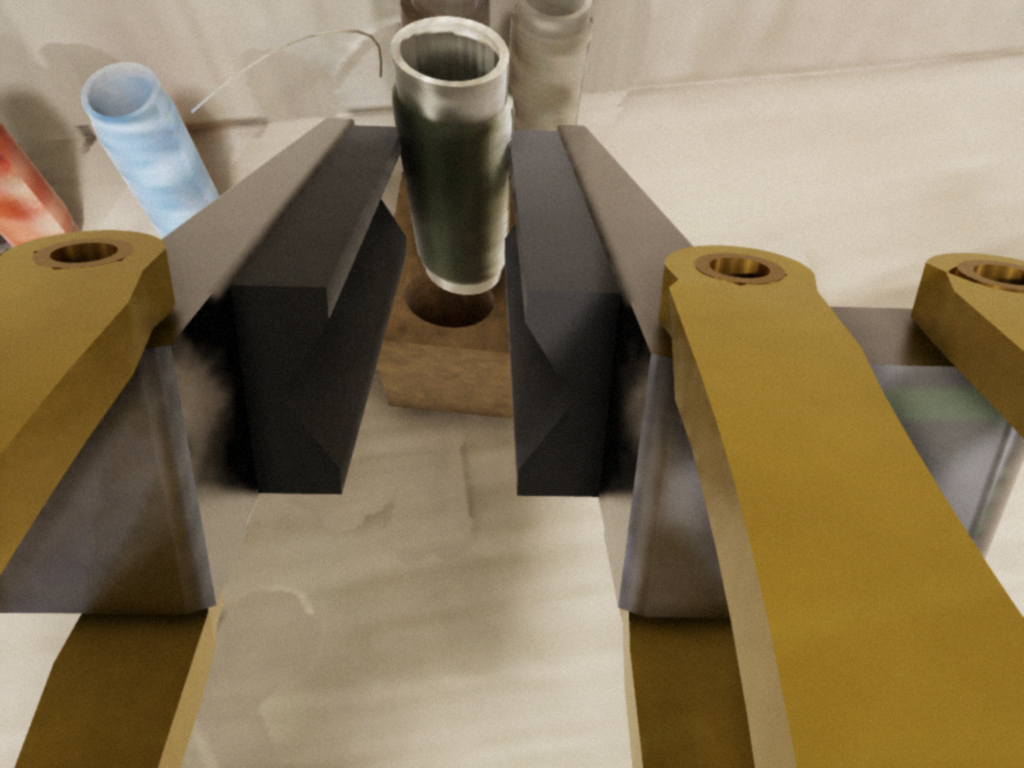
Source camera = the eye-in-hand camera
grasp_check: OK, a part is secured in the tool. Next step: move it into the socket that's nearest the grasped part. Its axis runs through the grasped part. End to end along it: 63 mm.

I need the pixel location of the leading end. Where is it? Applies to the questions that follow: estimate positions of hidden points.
(463, 268)

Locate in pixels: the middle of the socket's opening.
(449, 297)

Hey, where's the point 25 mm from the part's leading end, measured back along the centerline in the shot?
(459, 204)

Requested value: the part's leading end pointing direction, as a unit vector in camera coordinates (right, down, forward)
[-0.03, 0.30, 0.95]

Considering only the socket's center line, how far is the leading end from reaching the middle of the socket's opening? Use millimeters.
4.2 mm

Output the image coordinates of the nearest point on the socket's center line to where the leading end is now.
(448, 286)

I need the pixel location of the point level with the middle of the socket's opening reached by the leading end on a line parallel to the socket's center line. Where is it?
(463, 279)

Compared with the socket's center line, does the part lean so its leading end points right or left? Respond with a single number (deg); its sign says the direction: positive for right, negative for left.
1

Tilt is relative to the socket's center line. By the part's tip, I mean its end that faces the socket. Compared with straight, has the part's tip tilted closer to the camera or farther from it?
Farther from the camera.

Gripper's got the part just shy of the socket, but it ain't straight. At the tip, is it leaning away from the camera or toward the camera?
Away

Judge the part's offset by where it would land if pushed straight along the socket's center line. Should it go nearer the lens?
Yes

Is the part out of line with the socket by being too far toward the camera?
No

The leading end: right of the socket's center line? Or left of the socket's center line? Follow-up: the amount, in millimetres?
right, 3.2 mm

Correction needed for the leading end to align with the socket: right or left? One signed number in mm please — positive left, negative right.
3.2

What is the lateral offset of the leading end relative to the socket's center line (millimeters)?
5.2 mm
